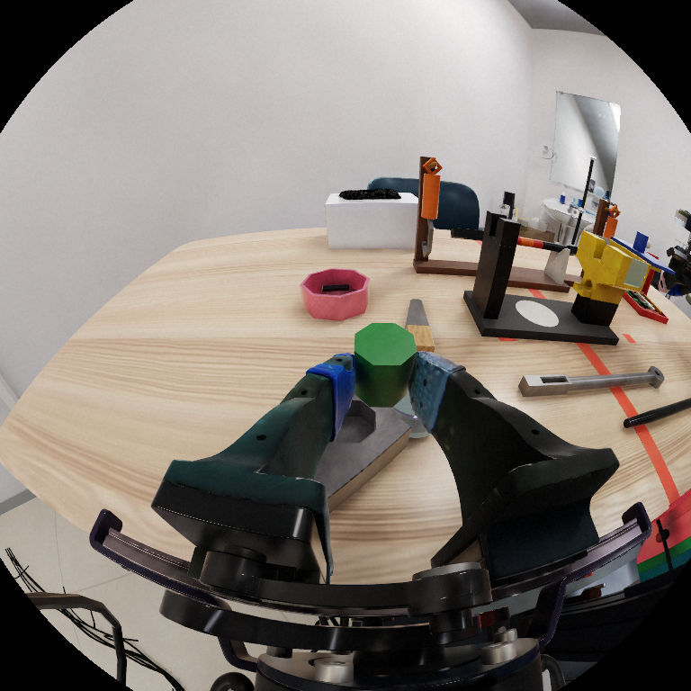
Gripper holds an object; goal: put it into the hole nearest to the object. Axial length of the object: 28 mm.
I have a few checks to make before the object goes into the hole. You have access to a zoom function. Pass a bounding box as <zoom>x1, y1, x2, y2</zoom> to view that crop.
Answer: <zoom>250, 310, 440, 500</zoom>
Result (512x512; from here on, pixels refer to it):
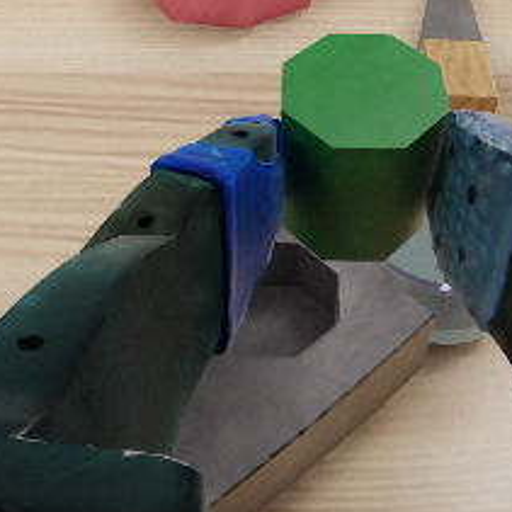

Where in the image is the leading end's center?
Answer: [351, 203]

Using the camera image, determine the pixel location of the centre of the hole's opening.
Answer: [267, 296]

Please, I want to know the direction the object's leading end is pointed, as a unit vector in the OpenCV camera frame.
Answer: [0.02, 0.71, 0.70]

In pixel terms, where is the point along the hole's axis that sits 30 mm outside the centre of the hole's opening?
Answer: [264, 193]

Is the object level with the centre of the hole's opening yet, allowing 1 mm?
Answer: no

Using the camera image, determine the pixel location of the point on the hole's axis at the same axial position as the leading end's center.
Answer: [264, 194]

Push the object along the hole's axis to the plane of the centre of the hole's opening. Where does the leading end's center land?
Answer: [342, 305]

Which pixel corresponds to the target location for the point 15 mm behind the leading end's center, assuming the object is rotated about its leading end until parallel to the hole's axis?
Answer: [356, 138]

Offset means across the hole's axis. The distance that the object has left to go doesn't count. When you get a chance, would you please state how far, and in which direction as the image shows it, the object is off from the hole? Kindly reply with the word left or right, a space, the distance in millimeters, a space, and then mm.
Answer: right 15 mm

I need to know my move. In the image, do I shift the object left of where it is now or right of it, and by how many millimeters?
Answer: Left of it, 15 mm

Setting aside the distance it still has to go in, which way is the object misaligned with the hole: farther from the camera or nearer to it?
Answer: Nearer

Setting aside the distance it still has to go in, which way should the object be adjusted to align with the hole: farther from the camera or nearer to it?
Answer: Farther

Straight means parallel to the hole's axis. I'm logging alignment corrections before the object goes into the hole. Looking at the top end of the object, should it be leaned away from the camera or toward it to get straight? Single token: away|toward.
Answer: away

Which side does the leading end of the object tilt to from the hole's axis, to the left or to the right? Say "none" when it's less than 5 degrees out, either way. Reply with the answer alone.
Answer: none

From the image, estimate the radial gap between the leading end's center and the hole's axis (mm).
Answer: 15

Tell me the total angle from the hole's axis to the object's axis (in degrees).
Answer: 6
